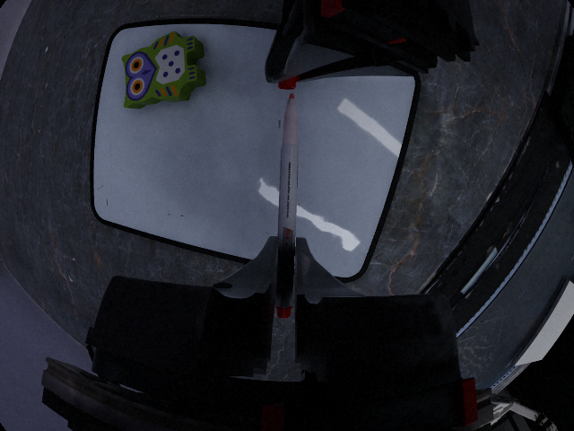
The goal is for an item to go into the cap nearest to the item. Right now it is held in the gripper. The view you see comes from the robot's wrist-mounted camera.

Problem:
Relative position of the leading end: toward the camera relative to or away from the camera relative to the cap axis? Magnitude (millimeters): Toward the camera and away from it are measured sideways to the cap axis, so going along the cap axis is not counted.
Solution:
Can't tell exactly from this view: probably between 10 mm toward and 5 mm away. I'd look again from closer, or from another side.
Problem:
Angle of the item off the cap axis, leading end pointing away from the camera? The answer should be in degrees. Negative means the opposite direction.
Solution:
15
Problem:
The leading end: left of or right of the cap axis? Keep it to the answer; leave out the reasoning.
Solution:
Right
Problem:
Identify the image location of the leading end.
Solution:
(291, 93)
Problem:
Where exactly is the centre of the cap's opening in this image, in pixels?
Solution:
(287, 88)
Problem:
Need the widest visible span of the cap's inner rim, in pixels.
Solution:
15 px
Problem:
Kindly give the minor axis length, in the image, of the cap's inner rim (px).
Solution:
3 px
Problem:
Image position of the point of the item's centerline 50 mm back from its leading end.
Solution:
(288, 176)
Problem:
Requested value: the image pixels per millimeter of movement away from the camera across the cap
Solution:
0.3
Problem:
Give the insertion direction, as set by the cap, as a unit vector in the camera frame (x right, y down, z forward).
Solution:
[0.03, -0.94, -0.34]
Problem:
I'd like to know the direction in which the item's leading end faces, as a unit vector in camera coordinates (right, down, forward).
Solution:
[0.04, -1.00, -0.08]
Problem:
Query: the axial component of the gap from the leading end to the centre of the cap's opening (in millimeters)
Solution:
4 mm
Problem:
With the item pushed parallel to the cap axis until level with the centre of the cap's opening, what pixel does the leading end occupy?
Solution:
(292, 87)
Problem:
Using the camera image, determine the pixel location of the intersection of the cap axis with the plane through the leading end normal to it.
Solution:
(286, 94)
